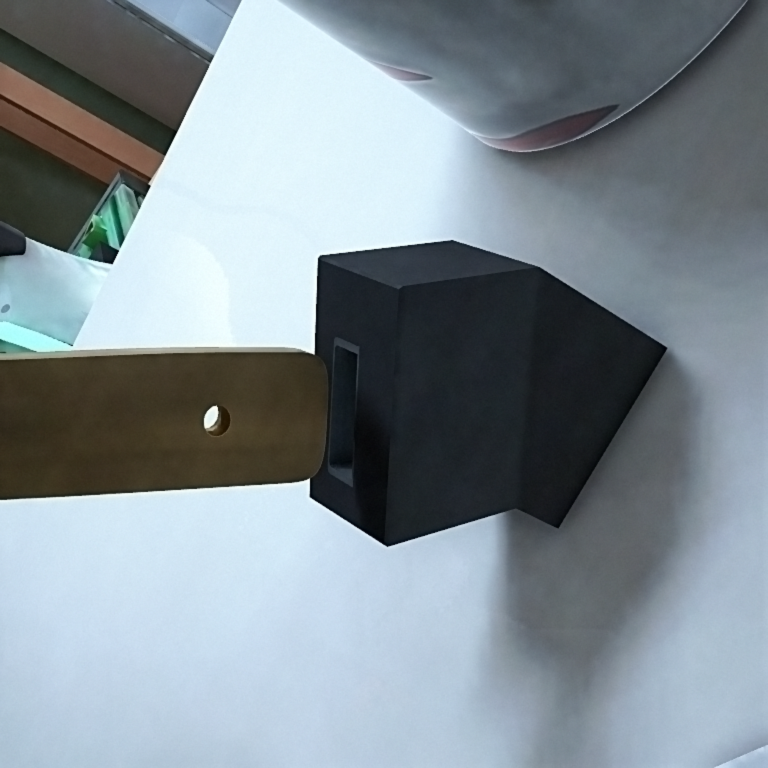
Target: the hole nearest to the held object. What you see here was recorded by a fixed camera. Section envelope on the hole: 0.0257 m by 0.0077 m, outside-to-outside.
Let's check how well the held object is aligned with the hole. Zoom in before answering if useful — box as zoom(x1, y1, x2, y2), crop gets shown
zoom(0, 170, 440, 610)
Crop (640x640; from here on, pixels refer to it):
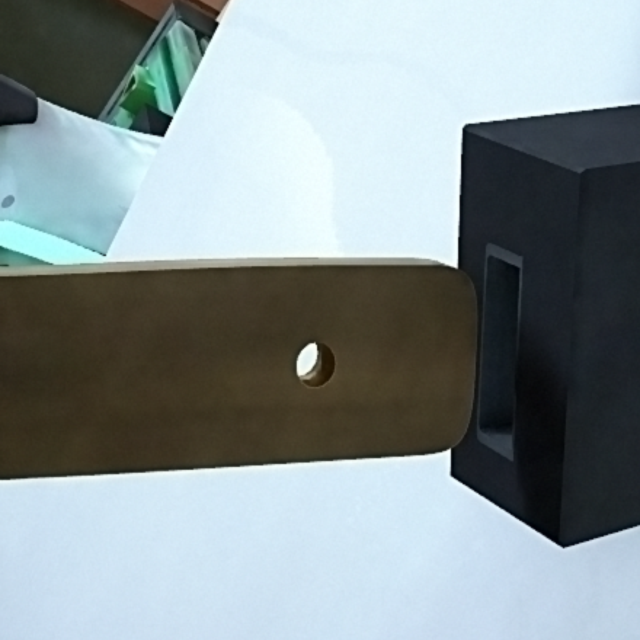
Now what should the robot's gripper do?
Swing the held object's tail end 9° toward the bottom of the picture and 7° nearer to the camera, pivoting on its leading end. Roll it 7° clockwise, as seen from its tail end. Move the held object 1 mm toward the bottom of the picture and 1 mm further from the camera. Then guide it straight in.
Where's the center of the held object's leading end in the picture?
(465, 354)
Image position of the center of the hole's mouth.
(498, 351)
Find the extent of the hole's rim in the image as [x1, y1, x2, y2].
[478, 252, 520, 449]
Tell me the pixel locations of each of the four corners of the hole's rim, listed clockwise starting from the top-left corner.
(485, 252), (520, 268), (511, 449), (478, 430)
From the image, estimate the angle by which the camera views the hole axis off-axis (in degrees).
56°
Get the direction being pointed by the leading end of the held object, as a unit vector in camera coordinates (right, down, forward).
[0.88, -0.02, 0.48]
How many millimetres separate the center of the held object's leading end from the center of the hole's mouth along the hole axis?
6 mm
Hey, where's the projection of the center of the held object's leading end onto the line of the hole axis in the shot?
(461, 359)
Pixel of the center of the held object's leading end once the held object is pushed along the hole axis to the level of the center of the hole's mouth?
(502, 346)
